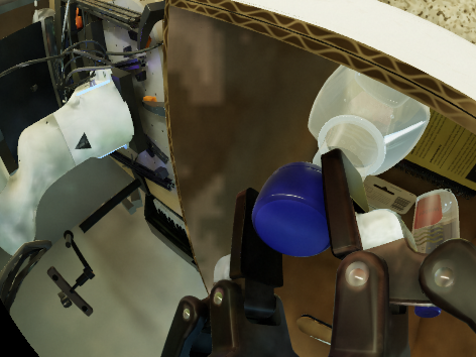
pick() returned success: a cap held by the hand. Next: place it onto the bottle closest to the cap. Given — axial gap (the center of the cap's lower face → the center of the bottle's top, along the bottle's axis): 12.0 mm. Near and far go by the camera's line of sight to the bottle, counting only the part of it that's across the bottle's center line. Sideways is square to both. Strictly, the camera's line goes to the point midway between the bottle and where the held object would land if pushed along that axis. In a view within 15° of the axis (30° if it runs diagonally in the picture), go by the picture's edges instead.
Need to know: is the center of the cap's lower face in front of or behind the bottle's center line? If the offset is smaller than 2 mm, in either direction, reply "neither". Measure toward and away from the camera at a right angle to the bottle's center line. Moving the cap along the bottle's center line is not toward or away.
Behind

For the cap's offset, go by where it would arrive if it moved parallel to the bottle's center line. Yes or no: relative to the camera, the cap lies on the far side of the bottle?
Yes

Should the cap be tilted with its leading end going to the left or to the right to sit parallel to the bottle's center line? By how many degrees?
9 degrees right

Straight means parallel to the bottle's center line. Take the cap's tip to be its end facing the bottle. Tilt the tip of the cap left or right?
Right

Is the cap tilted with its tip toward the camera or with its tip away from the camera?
It's tilted 14° with its tip away from the camera.

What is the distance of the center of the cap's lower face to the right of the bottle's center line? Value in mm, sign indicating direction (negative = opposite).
-6.7

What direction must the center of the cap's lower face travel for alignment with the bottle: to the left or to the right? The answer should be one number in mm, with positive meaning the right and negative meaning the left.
+6.7

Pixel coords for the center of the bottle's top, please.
[338, 170]

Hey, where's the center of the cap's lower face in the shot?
[304, 194]

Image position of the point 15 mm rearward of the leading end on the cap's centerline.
[296, 217]

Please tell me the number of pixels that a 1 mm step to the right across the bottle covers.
2.4

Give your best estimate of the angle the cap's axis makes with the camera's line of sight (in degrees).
36

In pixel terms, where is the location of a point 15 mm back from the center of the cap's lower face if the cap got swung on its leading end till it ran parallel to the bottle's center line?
[286, 219]

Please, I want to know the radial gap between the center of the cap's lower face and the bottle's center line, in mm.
11.7
